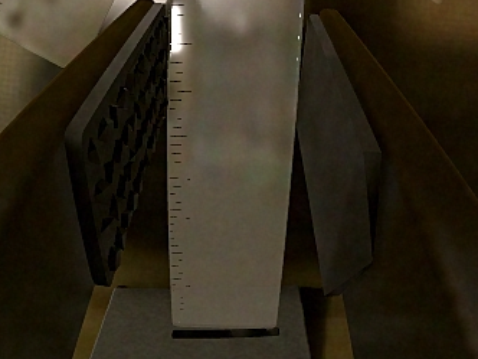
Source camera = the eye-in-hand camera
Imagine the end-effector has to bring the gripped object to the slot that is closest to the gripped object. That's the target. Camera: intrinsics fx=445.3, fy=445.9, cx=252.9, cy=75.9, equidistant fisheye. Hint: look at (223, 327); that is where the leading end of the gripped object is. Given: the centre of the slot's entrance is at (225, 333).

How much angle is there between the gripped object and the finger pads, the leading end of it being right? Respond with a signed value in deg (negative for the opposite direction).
1
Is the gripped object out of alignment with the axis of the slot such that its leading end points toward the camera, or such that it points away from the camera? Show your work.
Leading end at (223, 327)
50 mm back along its center line: (229, 158)
If it were straight, that would be at (205, 164)
The difference has a component of 5.4 px away from the camera
At about 1.94 px/mm, that's 5.4 / 1.94 = 2.8 mm
Its tail end leans asin(2.8 / 50) = 3° that way, so its leading end points toward the camera
Answer: Toward
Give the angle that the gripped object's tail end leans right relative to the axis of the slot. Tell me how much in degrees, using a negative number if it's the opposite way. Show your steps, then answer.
Leading end at (223, 327)
50 mm back along its center line: (229, 158)
If it were straight, that would be at (205, 164)
The difference has a component of 24.5 px right
At about 4.59 px/mm, that's 24.5 / 4.59 = 5.3 mm
Its tail end leans asin(5.3 / 50) = 6° that way, so its leading end points left
Answer: 6
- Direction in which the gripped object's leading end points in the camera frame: [-0.05, 0.98, 0.18]
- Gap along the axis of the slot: 2.9 mm
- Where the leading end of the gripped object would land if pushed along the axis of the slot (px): (224, 334)
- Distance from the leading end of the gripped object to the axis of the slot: 0.4 mm
